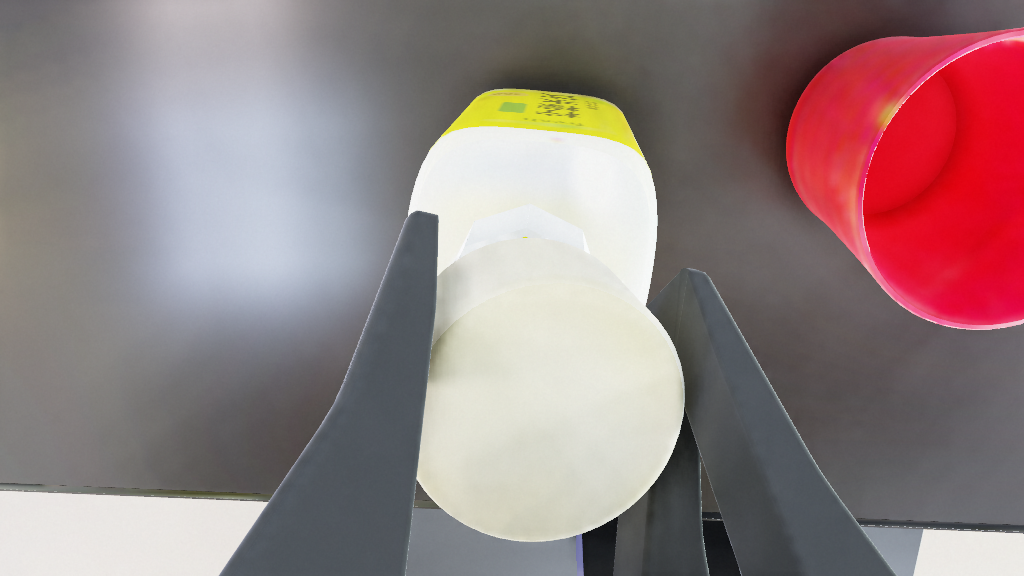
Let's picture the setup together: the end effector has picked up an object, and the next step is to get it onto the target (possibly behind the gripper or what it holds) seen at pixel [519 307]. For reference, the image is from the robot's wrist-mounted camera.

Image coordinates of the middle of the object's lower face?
(523, 356)
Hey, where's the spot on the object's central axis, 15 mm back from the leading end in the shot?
(541, 399)
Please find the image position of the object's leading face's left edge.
(400, 349)
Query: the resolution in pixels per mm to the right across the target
5.8
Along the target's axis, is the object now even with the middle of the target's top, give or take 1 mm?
No
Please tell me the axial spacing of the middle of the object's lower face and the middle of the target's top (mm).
27.9
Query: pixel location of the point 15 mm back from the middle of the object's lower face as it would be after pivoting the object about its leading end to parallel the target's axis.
(518, 406)
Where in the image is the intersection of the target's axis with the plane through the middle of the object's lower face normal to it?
(510, 377)
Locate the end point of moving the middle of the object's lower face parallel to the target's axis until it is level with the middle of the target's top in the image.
(530, 290)
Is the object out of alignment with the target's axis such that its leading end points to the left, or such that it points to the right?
Left
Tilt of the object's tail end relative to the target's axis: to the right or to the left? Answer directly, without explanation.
Right
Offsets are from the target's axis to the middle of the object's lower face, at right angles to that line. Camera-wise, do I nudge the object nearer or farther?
farther
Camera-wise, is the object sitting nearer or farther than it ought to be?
nearer
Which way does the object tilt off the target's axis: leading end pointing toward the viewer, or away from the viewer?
Away
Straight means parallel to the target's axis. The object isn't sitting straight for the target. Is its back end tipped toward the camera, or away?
Toward
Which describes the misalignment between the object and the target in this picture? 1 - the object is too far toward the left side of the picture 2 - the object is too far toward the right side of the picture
2
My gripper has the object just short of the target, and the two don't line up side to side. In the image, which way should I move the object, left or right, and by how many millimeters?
Left, 1.5 mm
